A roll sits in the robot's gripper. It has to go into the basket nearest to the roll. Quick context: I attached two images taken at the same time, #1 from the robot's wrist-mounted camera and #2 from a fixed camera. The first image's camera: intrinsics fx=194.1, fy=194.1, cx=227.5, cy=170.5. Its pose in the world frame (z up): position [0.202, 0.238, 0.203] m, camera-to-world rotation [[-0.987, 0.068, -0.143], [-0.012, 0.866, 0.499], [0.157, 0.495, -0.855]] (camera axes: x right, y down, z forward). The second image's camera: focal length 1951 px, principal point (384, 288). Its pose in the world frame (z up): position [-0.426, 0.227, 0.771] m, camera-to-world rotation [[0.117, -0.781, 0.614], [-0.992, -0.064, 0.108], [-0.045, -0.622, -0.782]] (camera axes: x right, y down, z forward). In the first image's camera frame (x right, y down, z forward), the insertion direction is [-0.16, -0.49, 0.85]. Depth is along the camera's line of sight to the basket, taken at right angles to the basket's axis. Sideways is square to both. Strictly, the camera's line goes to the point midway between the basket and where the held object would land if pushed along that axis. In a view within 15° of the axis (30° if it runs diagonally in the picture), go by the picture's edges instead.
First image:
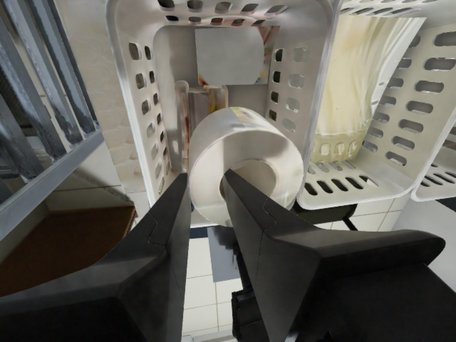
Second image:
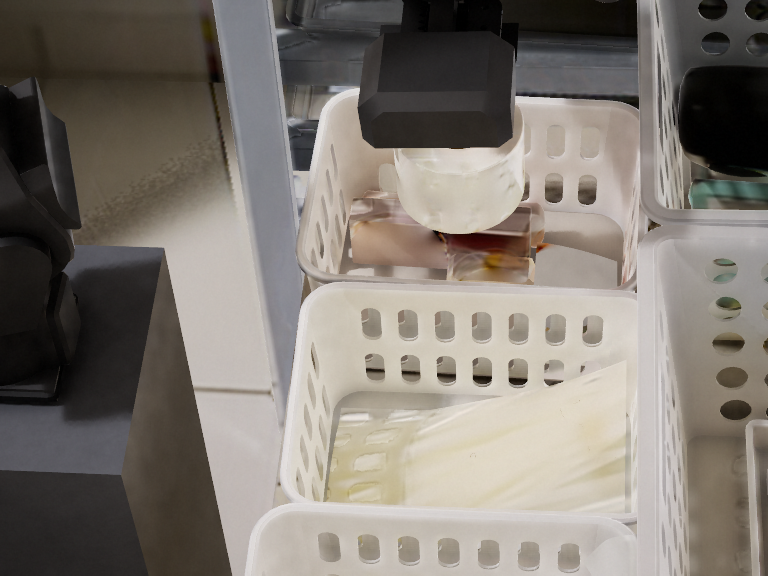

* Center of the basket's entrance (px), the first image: (228, 139)
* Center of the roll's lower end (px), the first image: (232, 151)
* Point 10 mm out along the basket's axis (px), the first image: (230, 145)
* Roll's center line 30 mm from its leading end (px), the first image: (243, 173)
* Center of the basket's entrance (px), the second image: (476, 186)
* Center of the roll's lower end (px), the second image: (460, 184)
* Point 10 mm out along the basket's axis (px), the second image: (476, 172)
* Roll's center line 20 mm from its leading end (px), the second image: (459, 156)
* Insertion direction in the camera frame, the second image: [0.04, 0.62, 0.78]
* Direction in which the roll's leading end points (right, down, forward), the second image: [0.06, 0.61, 0.79]
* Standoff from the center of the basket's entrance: 3.8 mm
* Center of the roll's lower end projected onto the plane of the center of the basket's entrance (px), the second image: (460, 190)
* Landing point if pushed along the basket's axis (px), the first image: (231, 149)
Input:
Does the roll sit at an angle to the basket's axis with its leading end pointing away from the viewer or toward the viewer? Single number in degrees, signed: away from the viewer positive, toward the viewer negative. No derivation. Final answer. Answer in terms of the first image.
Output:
-1
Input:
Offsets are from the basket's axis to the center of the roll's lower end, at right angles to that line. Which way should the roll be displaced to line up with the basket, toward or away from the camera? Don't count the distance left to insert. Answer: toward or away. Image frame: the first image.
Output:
toward
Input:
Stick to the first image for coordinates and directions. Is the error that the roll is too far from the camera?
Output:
Yes
